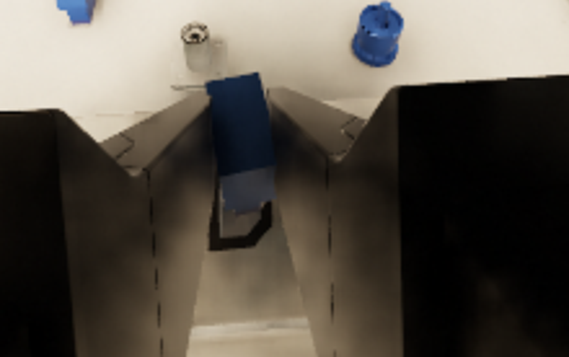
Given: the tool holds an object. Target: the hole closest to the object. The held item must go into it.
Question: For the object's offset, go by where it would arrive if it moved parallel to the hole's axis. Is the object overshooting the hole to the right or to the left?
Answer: right
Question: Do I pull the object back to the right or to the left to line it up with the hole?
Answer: left
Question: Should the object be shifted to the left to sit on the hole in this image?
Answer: Yes
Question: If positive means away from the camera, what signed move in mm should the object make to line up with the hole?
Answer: -2 mm
